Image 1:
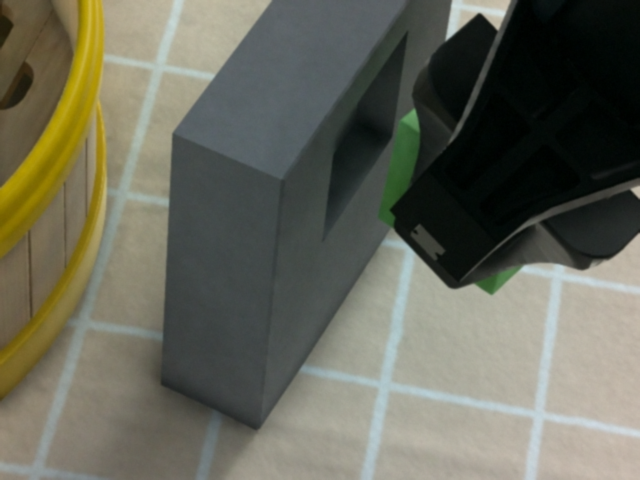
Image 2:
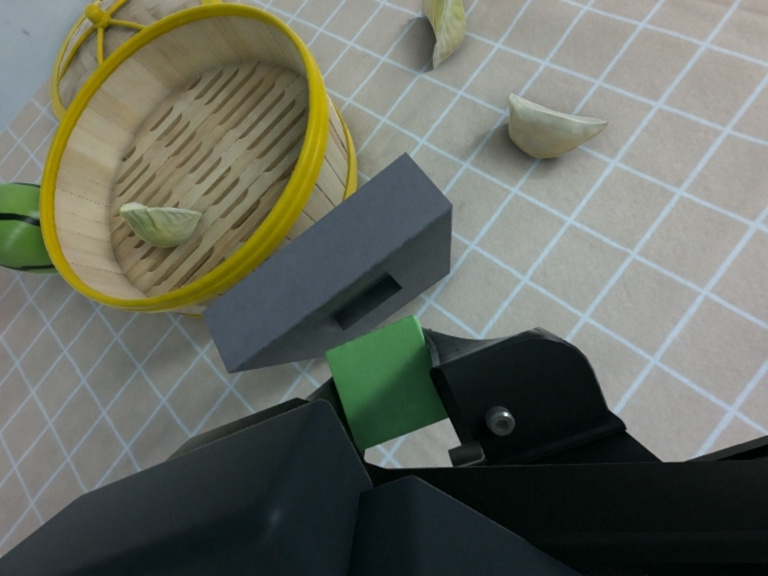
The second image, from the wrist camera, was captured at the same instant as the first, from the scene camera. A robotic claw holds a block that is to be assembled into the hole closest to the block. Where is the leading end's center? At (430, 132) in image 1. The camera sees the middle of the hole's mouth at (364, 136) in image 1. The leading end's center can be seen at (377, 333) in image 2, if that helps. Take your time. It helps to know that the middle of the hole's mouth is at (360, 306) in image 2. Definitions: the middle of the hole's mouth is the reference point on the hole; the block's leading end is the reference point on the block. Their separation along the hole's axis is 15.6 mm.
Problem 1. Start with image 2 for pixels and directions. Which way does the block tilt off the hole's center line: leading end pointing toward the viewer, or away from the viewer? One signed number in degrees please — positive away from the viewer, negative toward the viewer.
-4.1
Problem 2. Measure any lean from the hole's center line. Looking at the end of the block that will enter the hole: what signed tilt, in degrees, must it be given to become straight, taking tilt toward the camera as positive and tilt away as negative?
-4.1°
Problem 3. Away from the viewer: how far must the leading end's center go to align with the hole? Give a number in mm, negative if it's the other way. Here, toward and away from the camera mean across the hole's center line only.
+9.0
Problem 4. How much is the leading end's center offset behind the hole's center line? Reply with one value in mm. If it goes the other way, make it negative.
-9.0
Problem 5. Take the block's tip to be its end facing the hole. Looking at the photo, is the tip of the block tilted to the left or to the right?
To the right.
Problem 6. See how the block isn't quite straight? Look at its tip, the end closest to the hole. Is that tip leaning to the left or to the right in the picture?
Right
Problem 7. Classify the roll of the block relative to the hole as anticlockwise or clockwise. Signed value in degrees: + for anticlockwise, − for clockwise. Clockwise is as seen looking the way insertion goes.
-2.3
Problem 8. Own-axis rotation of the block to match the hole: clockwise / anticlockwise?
anticlockwise
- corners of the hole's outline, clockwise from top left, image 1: (408, 28), (392, 137), (321, 243), (335, 135)
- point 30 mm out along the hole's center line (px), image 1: (479, 184)
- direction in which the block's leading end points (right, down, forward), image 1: [-0.78, -0.54, 0.34]
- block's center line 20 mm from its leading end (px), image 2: (395, 381)
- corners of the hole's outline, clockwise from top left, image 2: (305, 331), (386, 270), (403, 288), (342, 331)
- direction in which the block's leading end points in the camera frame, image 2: [-0.37, -0.90, 0.22]
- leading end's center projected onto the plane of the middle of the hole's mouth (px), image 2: (357, 302)
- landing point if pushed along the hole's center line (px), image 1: (371, 107)
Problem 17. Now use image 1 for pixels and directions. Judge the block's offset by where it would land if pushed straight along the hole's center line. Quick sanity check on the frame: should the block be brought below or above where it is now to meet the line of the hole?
Below
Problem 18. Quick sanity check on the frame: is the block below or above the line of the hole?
Above
